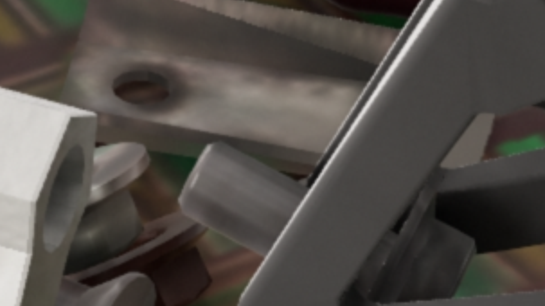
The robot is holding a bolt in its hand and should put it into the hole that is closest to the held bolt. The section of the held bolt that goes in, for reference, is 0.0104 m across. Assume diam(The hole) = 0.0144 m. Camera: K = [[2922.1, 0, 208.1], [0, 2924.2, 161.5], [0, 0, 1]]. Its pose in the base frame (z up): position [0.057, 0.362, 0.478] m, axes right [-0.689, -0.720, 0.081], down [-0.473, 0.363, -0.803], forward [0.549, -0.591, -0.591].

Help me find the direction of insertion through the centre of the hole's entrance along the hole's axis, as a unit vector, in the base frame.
[0.89, 0.46, 0.00]
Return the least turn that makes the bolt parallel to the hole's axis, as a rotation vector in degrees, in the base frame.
[-7, 14, 1]
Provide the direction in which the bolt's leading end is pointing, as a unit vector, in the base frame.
[0.87, 0.43, 0.26]
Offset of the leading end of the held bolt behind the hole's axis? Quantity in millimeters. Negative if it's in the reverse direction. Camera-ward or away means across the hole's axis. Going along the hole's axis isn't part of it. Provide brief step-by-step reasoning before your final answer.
Leading end at (193, 173), hole at (64, 198)
Gap along the axis ≈ 15.0 mm
Pushed straight in, it lands at (82, 143)
Its miss has a component of 2.9 px away from the viewer
Scale that way ≈ 2.04 px/mm
Offset = 2.9 / 2.04 = 1.4 mm
=> +1.4
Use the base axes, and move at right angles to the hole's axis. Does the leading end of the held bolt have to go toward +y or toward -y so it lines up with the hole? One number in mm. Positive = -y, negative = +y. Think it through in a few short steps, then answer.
Move toward the bottom of the picture ≈ 7.4 mm, along [-0.28, 0.55, -0.79]
Move away from the viewer ≈ -1.4 mm, along [0.36, -0.70, -0.62]
y: 7.4 × 0.55 + -1.4 × -0.7 = 5.0 mm
=> -5.0
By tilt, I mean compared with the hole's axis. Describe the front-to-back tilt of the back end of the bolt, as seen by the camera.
Leaning away from the camera
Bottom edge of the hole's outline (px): (49, 253)
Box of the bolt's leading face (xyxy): [174, 137, 212, 209]
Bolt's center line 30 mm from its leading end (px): (404, 284)
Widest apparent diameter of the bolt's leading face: 81 px
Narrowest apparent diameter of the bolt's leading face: 6 px
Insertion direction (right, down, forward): [-0.94, -0.25, 0.22]
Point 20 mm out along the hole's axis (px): (212, 239)
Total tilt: 15°
